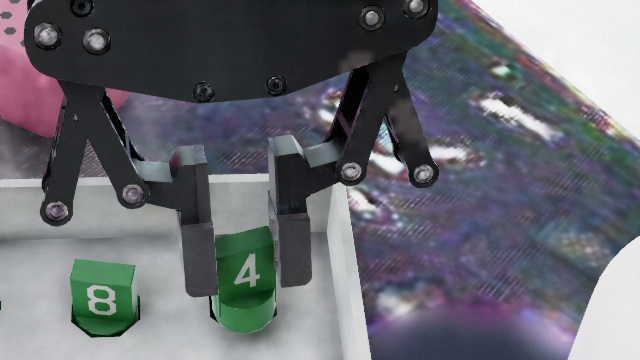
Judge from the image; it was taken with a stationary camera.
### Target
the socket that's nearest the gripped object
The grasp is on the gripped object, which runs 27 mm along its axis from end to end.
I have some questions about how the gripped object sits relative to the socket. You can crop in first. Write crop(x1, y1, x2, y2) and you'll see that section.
crop(120, 160, 320, 360)
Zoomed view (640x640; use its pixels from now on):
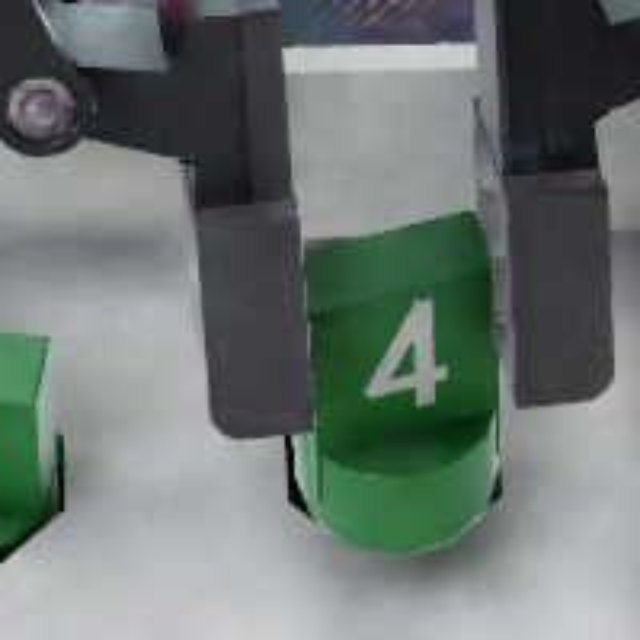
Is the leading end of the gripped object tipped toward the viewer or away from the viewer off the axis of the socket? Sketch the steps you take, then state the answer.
Leading end at (398, 490)
20 mm back along its center line: (393, 322)
If it were straight, that would be at (406, 341)
The difference has a component of 19.4 px away from the viewer
At about 10.17 px/mm, that's 19.4 / 10.17 = 1.9 mm
Its top leans asin(1.9 / 20) = 5° that way, so its leading end points toward the viewer
=> toward
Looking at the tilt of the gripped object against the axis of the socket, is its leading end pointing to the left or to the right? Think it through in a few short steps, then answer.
Leading end at (398, 490)
20 mm back along its center line: (393, 322)
If it were straight, that would be at (406, 341)
The difference has a component of 14.8 px to the left
At about 12.82 px/mm, that's 14.8 / 12.82 = 1.2 mm
Its top leans asin(1.2 / 20) = 3° that way, so its leading end points to the right
=> right
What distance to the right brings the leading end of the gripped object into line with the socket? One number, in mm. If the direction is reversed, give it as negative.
-0.6
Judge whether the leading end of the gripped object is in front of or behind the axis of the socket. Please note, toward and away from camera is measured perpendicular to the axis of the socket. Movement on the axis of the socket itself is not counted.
in front
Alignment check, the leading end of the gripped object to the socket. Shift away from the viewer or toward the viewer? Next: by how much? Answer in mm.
away, 5.2 mm
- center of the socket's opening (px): (392, 462)
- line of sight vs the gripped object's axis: 41°
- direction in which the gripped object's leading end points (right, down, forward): [-0.02, 0.73, 0.68]
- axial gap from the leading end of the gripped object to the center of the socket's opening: 3.3 mm
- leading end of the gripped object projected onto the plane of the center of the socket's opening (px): (396, 514)
